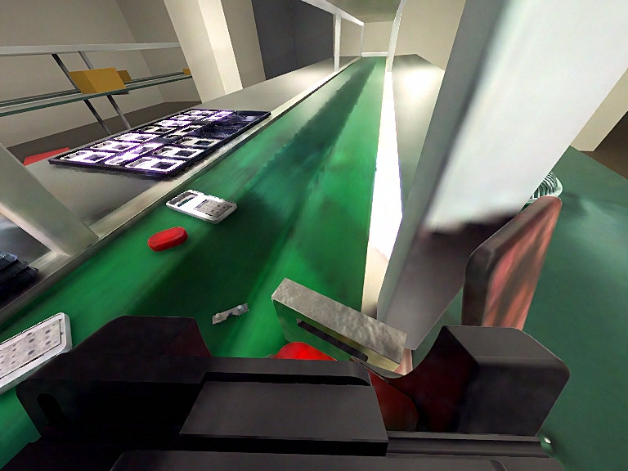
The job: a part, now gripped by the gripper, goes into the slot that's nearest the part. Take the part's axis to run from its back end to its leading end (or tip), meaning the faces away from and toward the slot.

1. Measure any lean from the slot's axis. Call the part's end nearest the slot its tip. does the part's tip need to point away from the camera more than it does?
no
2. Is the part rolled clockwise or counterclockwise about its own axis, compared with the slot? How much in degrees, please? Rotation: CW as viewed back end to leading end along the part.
0°
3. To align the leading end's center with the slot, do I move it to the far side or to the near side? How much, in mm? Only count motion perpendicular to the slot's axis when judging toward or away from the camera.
Can't tell exactly from this view: somewhere between 3 mm to the near side and 7 mm to the far side. I'd look again from closer, or from another side.
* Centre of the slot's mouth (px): (329, 339)
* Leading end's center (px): (322, 355)
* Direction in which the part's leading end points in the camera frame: [0.45, -0.47, 0.76]
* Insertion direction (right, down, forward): [0.47, -0.62, 0.62]
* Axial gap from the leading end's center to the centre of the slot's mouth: 12 mm
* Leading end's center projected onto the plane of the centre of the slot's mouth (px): (329, 339)
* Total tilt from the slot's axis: 12°
